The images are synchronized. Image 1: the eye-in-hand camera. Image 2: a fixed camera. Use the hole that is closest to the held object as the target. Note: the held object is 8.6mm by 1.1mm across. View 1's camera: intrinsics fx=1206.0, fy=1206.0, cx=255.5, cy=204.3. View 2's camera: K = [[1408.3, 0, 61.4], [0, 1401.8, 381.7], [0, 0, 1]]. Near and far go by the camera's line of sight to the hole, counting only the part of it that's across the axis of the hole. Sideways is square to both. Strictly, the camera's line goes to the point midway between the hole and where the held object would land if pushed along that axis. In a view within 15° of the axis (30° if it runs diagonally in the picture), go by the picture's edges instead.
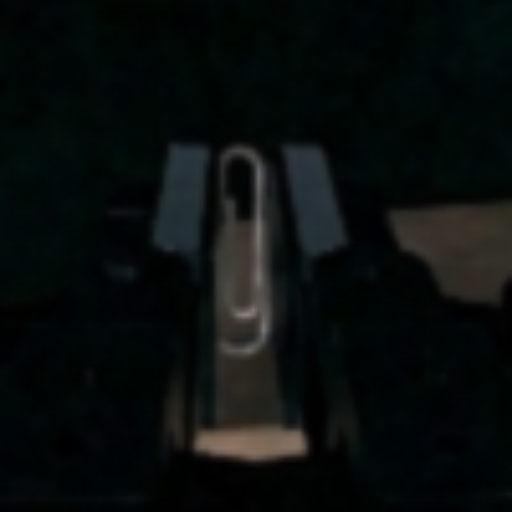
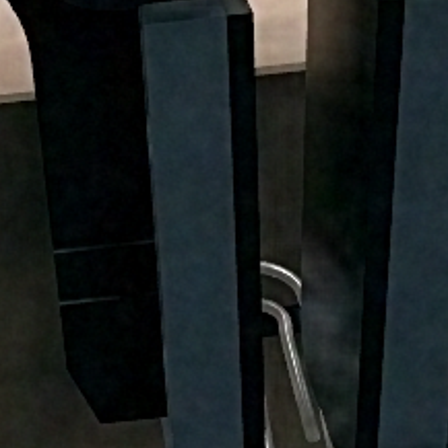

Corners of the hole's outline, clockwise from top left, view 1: (208, 338), (278, 333), (278, 341), (207, 347)
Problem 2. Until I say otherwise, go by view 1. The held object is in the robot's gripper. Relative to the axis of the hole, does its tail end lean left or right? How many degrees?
Right, 7 degrees
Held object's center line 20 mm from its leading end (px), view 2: (287, 419)
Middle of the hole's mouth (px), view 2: (247, 325)
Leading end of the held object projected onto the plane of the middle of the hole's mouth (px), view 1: (239, 364)
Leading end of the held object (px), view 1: (238, 354)
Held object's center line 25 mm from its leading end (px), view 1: (244, 176)
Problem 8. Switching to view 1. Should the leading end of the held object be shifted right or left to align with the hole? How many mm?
Right, 0.9 mm
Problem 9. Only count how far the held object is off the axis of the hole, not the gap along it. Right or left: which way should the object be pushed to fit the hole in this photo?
It should be pushed to the right.
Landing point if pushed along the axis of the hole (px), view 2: (253, 255)
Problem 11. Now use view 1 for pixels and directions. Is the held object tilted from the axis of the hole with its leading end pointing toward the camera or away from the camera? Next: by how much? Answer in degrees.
Toward, 10 degrees
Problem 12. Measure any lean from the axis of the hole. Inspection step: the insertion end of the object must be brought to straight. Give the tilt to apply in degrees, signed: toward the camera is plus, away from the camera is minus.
-10°
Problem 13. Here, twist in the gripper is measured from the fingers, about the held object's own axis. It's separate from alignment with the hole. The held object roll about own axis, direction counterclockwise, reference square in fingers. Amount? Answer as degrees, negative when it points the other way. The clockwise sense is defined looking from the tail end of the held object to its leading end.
-11
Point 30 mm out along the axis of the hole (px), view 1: (225, 142)
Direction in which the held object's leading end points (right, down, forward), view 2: [-0.02, -0.69, 0.72]
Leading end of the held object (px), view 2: (257, 263)
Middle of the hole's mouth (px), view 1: (243, 340)
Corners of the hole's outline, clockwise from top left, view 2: (194, 318), (301, 306), (300, 331), (194, 344)
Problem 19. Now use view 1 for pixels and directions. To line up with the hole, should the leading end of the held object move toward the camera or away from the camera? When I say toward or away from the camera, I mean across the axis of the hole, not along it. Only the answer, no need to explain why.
Away
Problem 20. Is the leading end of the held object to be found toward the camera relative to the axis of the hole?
Yes
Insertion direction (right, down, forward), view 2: [-0.12, -0.54, 0.83]
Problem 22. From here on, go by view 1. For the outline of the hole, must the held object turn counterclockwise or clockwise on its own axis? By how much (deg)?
Counterclockwise, 9 degrees
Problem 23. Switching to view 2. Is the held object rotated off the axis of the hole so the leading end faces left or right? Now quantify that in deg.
Right, 10 degrees
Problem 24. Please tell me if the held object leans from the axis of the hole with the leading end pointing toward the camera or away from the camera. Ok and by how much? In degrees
Toward, 7 degrees
